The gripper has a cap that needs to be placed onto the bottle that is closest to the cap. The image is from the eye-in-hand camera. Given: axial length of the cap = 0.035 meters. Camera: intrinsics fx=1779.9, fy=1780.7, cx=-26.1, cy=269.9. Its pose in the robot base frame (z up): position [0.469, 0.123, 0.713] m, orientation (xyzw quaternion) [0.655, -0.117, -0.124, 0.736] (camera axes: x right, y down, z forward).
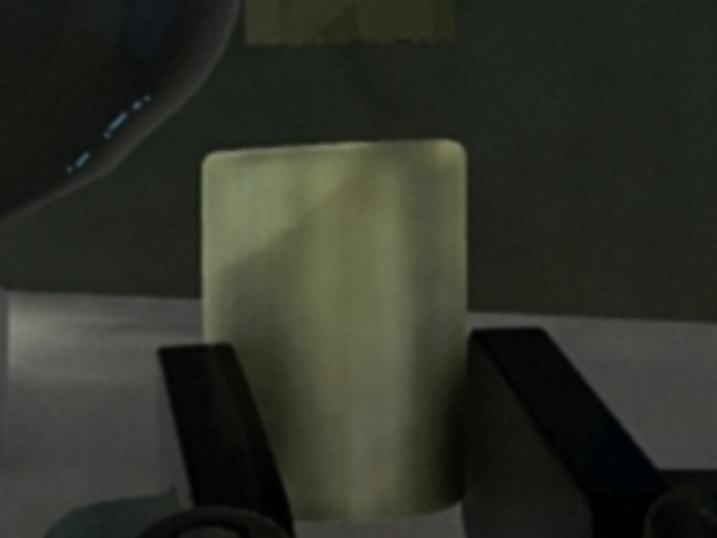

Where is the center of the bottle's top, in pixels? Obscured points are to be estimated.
[349, 42]

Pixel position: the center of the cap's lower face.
[331, 146]

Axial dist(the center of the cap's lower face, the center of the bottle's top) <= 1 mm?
no

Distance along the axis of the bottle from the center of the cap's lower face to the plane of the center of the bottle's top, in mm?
10.0 mm

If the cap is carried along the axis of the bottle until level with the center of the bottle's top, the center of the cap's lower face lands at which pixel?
[332, 41]

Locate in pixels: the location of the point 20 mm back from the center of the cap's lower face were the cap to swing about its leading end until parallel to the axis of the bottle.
[328, 351]

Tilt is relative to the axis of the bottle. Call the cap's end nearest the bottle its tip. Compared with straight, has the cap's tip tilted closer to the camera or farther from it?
Farther from the camera.

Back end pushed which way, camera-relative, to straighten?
Away from the camera.

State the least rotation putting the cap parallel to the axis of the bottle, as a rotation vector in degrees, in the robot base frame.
[3, -3, 0]

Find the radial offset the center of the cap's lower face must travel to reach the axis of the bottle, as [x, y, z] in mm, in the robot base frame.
[-0.1, -12.0, 0.0]

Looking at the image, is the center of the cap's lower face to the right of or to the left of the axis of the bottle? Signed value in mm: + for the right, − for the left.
-1.6

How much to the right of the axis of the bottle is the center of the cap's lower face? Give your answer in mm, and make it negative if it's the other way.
-1.6

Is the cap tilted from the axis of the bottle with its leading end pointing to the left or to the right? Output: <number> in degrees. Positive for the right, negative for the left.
-2.9

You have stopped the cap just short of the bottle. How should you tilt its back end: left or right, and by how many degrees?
Left, 2.9°

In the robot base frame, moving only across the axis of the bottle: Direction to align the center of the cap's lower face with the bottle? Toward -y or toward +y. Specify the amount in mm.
-y, 12.0 mm
